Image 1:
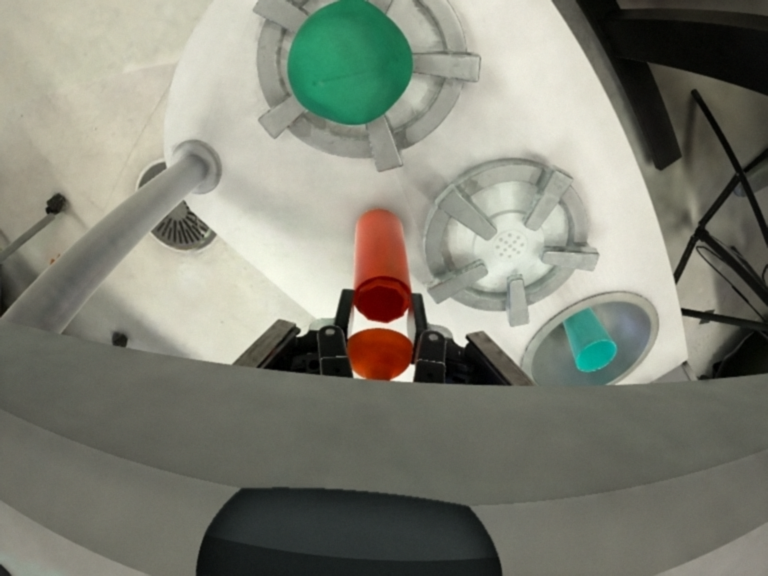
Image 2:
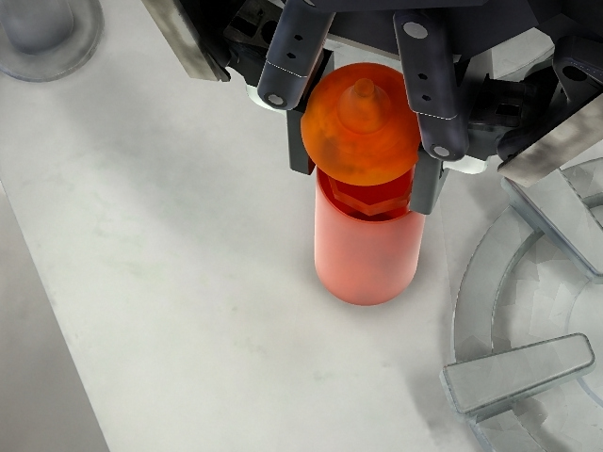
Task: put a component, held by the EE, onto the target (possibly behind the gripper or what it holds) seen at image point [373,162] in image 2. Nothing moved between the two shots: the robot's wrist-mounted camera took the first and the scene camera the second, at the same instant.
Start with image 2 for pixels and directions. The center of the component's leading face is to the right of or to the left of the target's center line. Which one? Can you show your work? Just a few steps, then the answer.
Leading end at [365, 125], target at [373, 162]
Gap along the axis ≈ 32.8 mm
Pushed straight on, it lands at [369, 172]
Its miss has a component of 5.1 px to the left
Scale that way ≈ 3.43 px/mm
Offset = 5.1 / 3.43 = 1.5 mm
So: left
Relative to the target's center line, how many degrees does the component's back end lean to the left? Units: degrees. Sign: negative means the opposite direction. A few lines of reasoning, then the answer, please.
Leading end at [365, 125]
20 mm back along its center line: [361, 98]
If it were straight, that would be at [362, 93]
The difference has a component of 1.8 px to the left
At about 3.83 px/mm, that's 1.8 / 3.83 = 0.5 mm
Its back end leans asin(0.5 / 20) = 1° that way, so its leading end points to the right
So: 1
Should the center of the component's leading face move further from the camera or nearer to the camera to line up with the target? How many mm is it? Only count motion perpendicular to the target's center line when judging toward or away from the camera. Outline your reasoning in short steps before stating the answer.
Image 2: leading end at [365, 125], target at [373, 162]
Image 1: leading end at [379, 350], target at [382, 304]
Let g be the gap along the axis, d the offset away from image 2's camera, and s the offset to the right in image 2
s ≈ -1.5 mm
In image 2 it looks 10.4 mm out along the axis: 0.4 g + 0.92 d = 10.4
In image 1 it looks 23.4 mm out along the axis: 0.64 g - 0.71 d - 0.3 s = 23.4
Solving: g = 32.7 mm, d = -2.9 mm
So: 2.9 mm further
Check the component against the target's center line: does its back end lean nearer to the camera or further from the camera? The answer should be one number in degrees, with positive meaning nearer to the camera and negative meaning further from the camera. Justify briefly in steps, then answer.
If it were straight, the component would be seen about 25° from end-on
It's seen about 21° from end-on
Its back end leans 25 - 21 = 4° nearer to the camera, so its leading end points further from the camera
So: 4
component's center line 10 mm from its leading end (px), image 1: [378, 366]
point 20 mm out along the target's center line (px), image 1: [380, 328]
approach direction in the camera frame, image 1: [0.03, -0.61, 0.80]
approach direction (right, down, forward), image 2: [0.07, 0.36, 0.93]
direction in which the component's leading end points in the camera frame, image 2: [0.09, 0.29, 0.95]
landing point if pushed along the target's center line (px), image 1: [381, 308]
